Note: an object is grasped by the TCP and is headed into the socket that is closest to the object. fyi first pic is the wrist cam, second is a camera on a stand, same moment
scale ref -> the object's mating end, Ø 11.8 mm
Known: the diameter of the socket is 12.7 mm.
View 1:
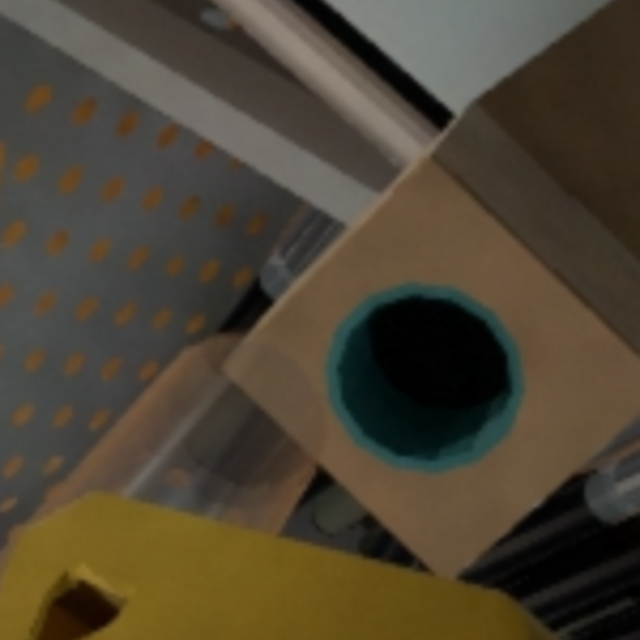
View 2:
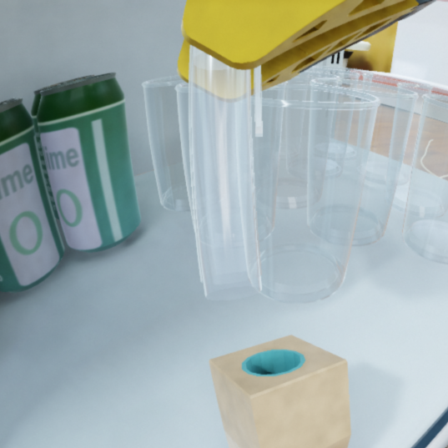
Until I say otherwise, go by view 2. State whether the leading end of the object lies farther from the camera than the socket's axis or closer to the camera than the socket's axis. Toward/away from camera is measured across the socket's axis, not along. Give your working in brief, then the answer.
View 2: leading end at (233, 292), socket at (273, 361)
View 1: leading end at (248, 409), socket at (423, 379)
Let g be the gap along the axis, d the offset away from view 2's camera, and s the offset to the right in view 2
s ≈ -6.3 mm
In view 2 it looks 13.7 mm out along the axis: 0.92 g + 0.4 d + 0.02 s = 13.7
In view 1 it looks 7.1 mm out along the axis: 0.34 g - 0.71 d + 0.62 s = 7.1
Solving: g = 18.0 mm, d = -6.9 mm
So: Closer

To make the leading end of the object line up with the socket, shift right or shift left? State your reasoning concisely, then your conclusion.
Leading end at (233, 292), socket at (273, 361)
Gap along the axis ≈ 18.0 mm
Pushed straight in, it lands at (246, 378)
Its miss has a component of 29.0 px left
Scale that way ≈ 4.64 px/mm
Offset = 29.0 / 4.64 = 6.2 mm
So: Right

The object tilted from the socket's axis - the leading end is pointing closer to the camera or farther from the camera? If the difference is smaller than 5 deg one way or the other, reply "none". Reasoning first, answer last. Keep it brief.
If it were straight, the object would be seen about 78° from end-on
It's seen about 78° from end-on
Its back end leans 78 - 78 = 0°
So: none

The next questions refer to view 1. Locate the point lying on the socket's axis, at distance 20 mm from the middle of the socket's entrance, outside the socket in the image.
(371, 473)

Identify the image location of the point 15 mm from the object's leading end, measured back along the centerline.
(187, 489)

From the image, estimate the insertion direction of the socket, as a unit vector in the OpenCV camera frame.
[0.32, -0.33, 0.89]

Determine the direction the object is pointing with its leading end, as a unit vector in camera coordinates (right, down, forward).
[0.32, -0.33, 0.89]

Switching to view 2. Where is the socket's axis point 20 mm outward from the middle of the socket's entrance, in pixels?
(262, 273)

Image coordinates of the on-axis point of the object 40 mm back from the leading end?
(220, 83)

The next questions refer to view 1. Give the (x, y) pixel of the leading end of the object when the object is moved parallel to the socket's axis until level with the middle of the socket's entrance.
(307, 331)
